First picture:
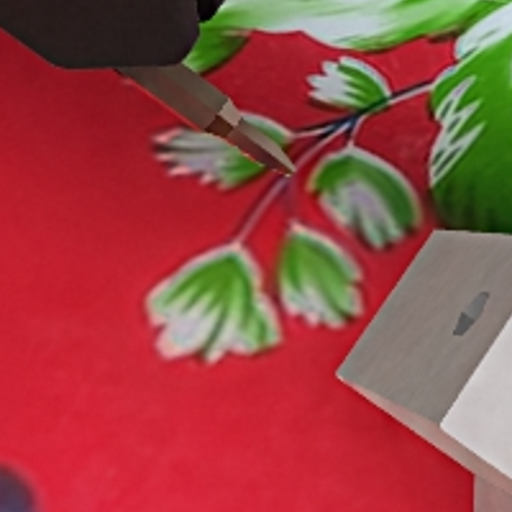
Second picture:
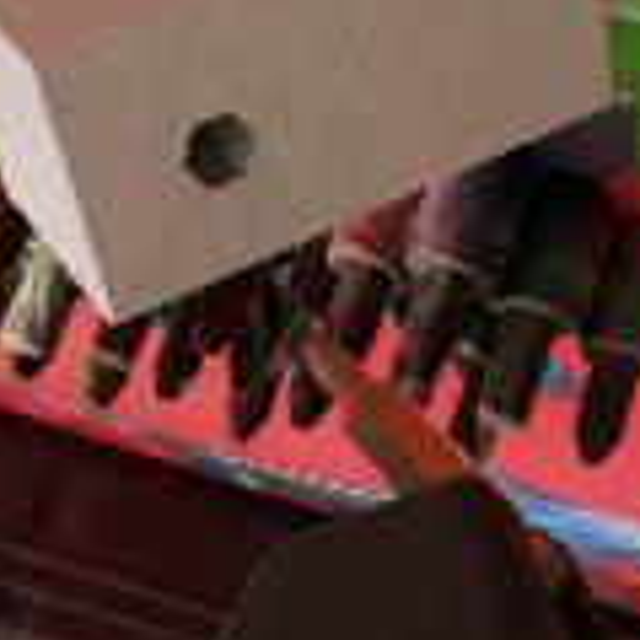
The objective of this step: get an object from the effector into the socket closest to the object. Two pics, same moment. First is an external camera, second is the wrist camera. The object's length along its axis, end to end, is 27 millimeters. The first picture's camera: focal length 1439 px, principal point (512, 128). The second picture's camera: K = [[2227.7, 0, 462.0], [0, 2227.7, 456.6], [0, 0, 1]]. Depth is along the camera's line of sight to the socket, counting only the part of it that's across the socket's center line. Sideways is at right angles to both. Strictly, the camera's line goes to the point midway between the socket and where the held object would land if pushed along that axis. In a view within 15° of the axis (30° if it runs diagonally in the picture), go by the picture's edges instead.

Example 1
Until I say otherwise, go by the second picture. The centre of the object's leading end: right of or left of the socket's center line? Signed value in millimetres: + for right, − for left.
-4

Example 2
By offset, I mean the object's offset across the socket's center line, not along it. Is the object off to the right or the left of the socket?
It's off to the left.
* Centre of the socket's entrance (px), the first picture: (471, 313)
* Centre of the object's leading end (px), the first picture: (293, 172)
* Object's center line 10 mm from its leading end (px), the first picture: (205, 108)
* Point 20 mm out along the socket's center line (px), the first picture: (312, 196)
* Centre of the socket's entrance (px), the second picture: (219, 151)
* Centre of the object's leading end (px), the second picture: (310, 342)
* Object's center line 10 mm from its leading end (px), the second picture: (386, 424)
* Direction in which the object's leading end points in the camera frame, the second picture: [-0.48, -0.50, 0.72]
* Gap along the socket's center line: 24 mm
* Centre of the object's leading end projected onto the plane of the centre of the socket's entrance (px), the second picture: (160, 178)
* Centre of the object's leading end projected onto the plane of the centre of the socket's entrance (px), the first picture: (487, 316)
